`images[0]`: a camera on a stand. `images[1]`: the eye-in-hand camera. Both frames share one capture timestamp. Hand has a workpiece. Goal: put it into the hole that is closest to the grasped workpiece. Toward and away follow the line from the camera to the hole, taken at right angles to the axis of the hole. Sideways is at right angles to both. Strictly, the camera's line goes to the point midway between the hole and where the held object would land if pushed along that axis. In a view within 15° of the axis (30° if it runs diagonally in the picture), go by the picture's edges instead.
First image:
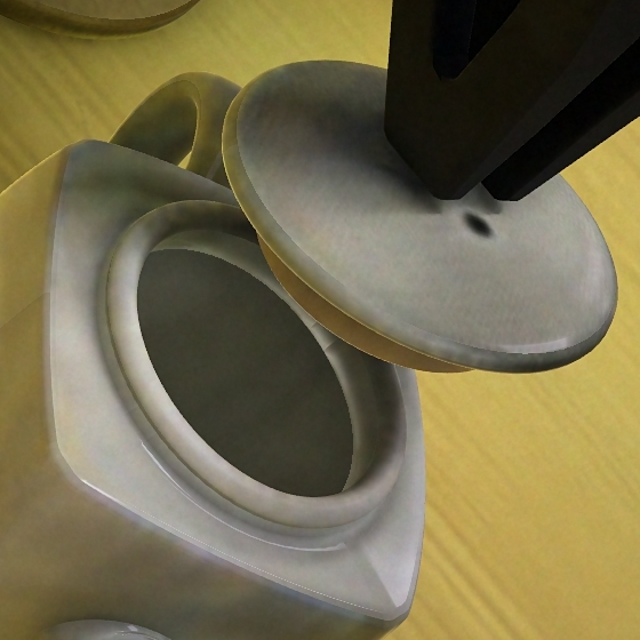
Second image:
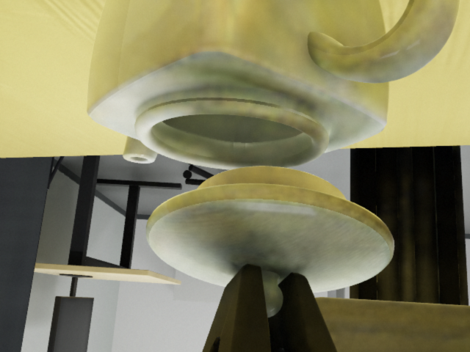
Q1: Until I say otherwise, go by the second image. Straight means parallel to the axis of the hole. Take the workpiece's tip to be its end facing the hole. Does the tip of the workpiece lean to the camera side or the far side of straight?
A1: It leans to the far side, by 16.3°.
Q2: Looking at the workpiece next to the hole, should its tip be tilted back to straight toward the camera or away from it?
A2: Its tip should be tilted back toward the camera.
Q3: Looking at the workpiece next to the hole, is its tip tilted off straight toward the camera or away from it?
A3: Its tip is tilted off away from the camera.
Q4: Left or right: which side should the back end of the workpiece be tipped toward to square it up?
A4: Right
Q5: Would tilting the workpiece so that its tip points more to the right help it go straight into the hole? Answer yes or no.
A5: no
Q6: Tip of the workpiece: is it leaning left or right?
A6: Right.
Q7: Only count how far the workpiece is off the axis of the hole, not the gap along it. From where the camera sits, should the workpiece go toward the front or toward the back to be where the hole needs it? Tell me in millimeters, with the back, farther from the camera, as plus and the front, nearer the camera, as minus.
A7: +1.1 mm
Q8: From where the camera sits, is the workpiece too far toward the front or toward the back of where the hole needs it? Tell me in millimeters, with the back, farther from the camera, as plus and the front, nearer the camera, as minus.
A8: -1.1 mm
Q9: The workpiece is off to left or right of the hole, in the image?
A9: Right
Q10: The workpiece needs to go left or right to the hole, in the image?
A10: Left
